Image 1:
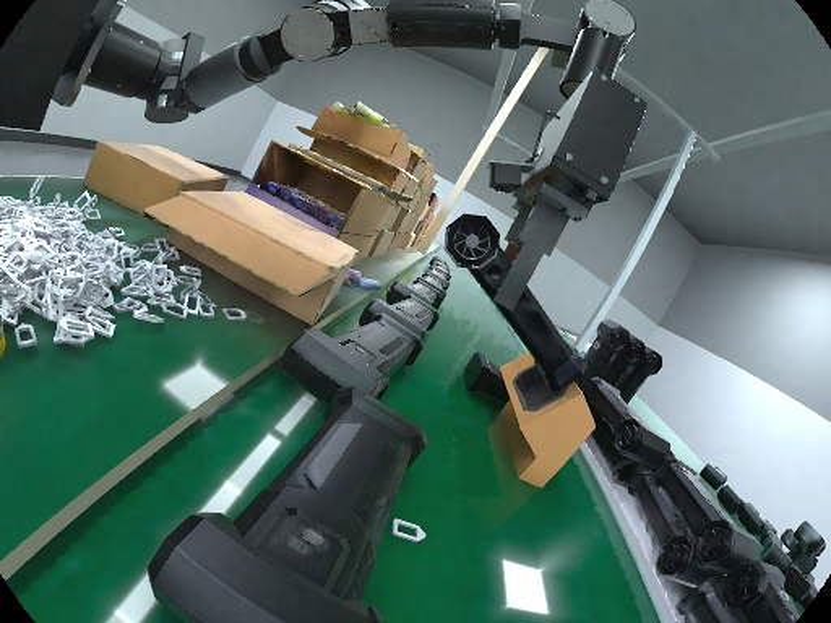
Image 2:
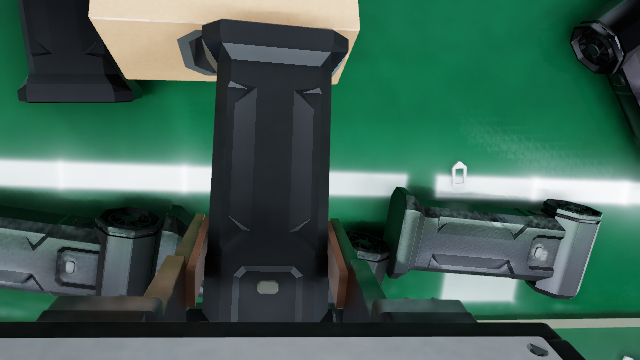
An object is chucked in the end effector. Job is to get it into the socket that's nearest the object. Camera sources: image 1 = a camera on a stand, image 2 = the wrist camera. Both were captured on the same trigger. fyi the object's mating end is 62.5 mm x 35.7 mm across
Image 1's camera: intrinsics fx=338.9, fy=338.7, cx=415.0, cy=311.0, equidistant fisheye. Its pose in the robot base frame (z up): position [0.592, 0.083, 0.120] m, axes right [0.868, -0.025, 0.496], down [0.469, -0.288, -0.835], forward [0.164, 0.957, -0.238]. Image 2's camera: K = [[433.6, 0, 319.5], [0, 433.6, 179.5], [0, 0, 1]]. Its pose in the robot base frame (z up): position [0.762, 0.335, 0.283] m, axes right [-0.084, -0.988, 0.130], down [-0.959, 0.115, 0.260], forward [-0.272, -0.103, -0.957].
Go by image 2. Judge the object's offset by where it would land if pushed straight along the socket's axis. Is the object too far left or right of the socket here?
right
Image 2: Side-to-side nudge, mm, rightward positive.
-8.6 mm
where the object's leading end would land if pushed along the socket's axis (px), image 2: (275, 30)
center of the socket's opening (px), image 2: (258, 56)
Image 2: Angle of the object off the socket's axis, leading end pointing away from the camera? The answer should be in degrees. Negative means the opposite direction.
-7
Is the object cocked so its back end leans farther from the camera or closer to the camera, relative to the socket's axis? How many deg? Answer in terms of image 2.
7 degrees farther
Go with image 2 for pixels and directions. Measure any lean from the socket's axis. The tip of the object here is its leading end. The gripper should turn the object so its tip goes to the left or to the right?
So the tip goes to the left.
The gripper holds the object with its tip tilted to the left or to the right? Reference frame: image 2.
The tip is tilted to the right.
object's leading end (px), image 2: (276, 41)
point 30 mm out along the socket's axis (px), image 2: (259, 112)
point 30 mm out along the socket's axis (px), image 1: (525, 357)
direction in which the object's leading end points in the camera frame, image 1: [0.62, 0.78, 0.09]
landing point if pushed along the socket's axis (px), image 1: (564, 374)
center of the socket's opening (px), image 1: (538, 383)
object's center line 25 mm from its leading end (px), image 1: (547, 347)
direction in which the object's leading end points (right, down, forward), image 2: [0.03, -0.99, 0.11]
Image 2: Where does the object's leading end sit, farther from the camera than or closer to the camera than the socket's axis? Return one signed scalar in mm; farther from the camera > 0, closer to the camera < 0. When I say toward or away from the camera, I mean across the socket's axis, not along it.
-23.8
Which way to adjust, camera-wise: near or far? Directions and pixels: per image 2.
Far.
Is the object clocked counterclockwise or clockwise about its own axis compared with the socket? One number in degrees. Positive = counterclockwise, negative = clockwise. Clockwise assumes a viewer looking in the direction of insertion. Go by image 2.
0
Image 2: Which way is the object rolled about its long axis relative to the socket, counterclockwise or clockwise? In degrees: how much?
0 degrees
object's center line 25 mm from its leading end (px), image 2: (273, 95)
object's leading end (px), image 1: (562, 369)
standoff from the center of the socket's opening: 5.6 mm
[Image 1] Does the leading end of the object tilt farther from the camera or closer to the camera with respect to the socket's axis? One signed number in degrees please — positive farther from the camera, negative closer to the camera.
-3
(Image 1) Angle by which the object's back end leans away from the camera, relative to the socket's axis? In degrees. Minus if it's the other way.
3
